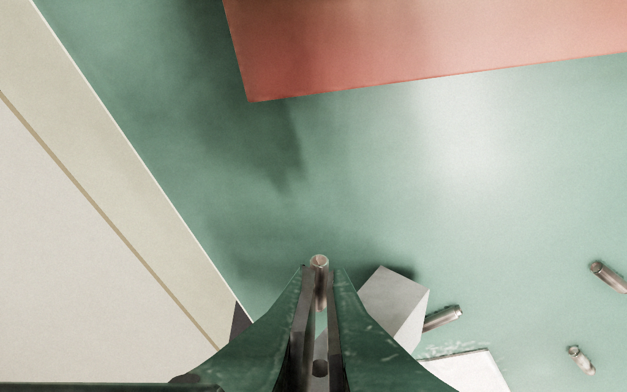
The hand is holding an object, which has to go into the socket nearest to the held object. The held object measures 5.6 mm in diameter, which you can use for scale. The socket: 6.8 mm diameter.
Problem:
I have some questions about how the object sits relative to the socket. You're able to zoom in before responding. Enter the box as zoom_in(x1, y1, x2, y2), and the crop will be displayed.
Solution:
zoom_in(230, 220, 390, 380)
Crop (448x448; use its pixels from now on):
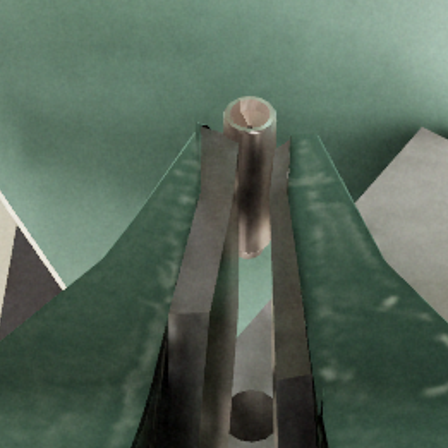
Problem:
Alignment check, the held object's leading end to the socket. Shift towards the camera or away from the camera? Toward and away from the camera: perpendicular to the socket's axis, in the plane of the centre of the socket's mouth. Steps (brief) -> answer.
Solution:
Leading end at (247, 247), socket at (251, 415)
Gap along the axis ≈ 18.7 mm
Pushed straight in, it lands at (249, 349)
Its miss has a component of 66.5 px away from the camera
Scale that way ≈ 7.36 px/mm
Offset = 66.5 / 7.36 = 9.0 mm
Answer: Towards
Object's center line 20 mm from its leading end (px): (249, 120)
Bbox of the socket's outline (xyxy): [222, 390, 280, 441]
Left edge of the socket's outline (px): (221, 416)
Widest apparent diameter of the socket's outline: 58 px
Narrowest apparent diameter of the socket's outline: 51 px
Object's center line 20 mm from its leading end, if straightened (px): (245, 120)
